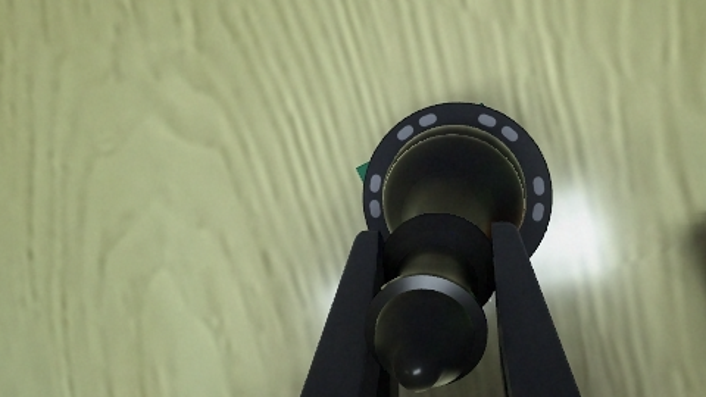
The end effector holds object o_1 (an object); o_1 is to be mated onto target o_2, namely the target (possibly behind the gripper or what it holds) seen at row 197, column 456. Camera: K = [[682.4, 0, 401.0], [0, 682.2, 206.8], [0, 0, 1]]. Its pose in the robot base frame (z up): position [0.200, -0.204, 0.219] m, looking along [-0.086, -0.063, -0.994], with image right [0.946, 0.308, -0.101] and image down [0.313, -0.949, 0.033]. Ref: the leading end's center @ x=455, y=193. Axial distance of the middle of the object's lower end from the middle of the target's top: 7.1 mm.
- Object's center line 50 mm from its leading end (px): x=431, y=303
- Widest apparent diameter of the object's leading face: 140 px
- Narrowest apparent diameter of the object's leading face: 133 px
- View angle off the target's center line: 2°
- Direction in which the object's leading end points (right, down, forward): [0.14, -0.31, 0.94]
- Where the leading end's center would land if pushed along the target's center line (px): x=455, y=192
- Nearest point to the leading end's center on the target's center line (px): x=455, y=197
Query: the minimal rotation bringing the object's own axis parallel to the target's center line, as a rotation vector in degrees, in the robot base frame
[-16, -3, 0]
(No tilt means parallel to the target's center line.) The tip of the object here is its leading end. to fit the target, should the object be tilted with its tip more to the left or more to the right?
left
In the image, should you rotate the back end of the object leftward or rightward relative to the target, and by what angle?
Rightward, 2°
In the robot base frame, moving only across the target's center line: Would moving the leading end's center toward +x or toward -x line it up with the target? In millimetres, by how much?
+x, 0.4 mm
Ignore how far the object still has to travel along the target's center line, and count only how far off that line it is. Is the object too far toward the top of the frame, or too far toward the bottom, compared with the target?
Too far toward the top
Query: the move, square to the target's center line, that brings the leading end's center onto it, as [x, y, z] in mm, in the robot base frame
[0.4, -0.8, 0.0]
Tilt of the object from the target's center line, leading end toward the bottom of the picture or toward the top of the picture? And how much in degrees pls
Up, 16°
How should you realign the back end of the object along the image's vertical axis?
Tilt it up
